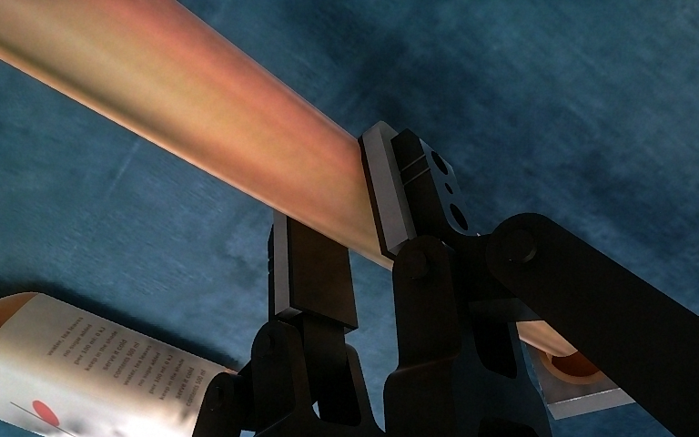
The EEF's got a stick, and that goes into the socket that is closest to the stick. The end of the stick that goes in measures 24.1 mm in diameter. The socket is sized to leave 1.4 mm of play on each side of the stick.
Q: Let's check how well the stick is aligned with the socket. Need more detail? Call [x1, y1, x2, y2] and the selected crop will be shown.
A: [490, 260, 650, 420]
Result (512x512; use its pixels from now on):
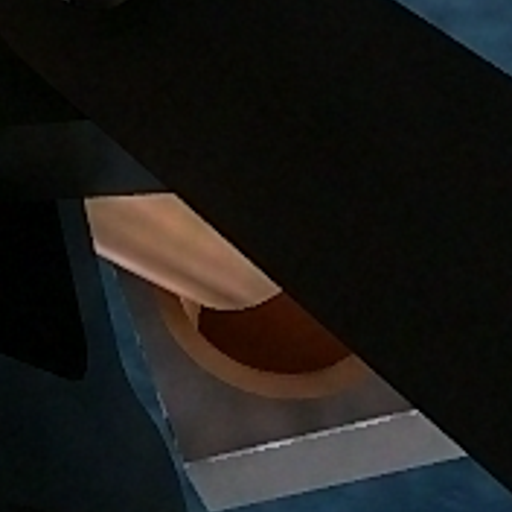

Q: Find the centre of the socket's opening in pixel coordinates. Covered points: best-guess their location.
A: [276, 278]

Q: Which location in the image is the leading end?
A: [225, 228]

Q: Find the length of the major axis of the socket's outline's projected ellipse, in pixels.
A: 211 px

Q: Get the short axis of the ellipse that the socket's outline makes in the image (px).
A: 182 px

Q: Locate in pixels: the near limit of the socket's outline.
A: [302, 373]

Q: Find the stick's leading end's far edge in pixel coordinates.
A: [204, 152]

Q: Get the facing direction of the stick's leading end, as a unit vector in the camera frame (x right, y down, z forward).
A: [0.66, 0.40, 0.63]

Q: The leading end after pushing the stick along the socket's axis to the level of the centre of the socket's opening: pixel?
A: [228, 239]

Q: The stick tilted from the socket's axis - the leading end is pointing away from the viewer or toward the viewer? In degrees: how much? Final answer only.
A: Away, 1.1°

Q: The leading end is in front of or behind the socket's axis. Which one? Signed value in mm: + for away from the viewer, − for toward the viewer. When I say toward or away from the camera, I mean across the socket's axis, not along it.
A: 6.5

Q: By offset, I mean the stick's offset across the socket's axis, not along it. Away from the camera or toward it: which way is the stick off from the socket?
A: away

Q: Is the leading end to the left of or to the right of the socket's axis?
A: Left

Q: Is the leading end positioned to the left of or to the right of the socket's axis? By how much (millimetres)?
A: Left, 4.9 mm

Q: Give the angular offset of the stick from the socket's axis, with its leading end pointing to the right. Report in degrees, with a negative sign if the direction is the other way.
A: 15.8

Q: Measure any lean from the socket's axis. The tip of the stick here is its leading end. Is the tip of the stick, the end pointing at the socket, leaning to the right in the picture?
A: Yes
